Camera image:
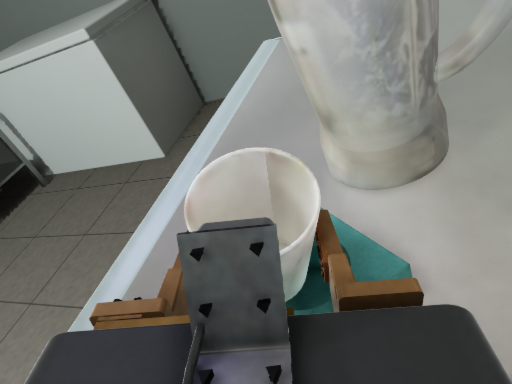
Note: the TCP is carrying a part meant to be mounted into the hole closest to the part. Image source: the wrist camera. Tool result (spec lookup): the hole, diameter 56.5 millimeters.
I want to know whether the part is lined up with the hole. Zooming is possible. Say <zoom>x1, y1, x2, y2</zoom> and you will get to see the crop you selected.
<zoom>180, 100, 420, 340</zoom>
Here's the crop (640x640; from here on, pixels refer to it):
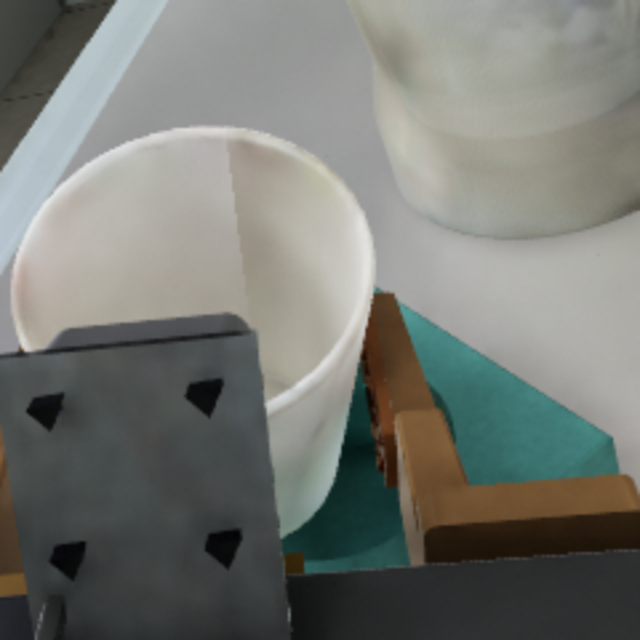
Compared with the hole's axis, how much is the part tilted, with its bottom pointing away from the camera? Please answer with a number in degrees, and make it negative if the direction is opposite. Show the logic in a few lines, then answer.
If it were straight, the part would be seen about 44° from end-on
It's seen about 25° from end-on
Its back end leans 44 - 25 = 19° nearer to the camera, so its bottom points further from the camera
Answer: 19
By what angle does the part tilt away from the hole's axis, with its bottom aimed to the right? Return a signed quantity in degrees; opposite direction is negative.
-7
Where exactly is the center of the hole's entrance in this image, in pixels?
(330, 451)
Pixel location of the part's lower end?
(240, 453)
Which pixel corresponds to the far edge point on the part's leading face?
(206, 373)
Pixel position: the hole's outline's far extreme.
(288, 376)
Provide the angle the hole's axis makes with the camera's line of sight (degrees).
42 degrees
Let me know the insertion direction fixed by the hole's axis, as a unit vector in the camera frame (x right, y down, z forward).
[0.36, 0.74, 0.57]
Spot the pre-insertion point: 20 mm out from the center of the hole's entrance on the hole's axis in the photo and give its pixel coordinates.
(303, 394)
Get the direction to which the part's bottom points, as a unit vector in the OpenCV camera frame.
[0.14, 0.57, 0.81]
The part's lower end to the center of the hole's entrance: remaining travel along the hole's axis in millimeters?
9.5 mm
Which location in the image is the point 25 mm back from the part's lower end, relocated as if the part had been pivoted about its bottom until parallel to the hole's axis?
(200, 379)
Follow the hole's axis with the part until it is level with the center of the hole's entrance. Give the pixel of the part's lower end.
(254, 478)
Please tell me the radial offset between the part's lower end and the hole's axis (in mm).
18.6 mm
